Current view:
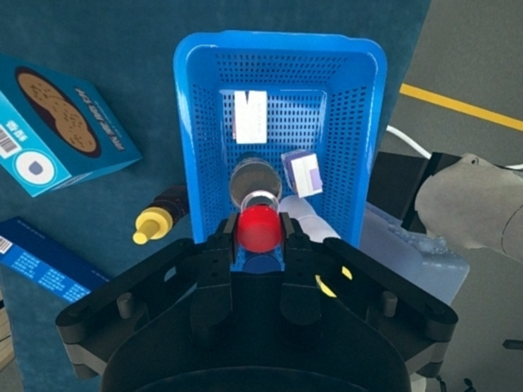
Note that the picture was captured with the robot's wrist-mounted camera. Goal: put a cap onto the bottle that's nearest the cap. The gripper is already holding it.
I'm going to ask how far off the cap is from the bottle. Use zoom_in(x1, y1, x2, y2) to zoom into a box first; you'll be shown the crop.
zoom_in(210, 160, 310, 260)
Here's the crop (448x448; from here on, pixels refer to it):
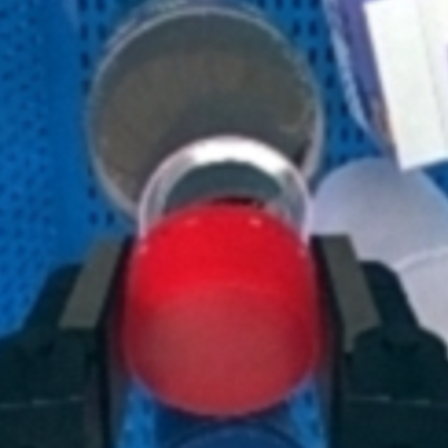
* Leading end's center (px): [221, 279]
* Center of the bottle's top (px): [234, 255]
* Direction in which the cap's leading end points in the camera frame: [-0.01, -0.54, 0.84]
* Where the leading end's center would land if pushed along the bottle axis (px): [217, 256]
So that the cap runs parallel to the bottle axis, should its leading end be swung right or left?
Left
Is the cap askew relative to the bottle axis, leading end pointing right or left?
Right
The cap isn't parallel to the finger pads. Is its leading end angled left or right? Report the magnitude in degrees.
1° left
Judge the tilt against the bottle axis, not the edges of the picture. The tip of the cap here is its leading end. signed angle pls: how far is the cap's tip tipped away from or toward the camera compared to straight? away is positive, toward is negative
-14°
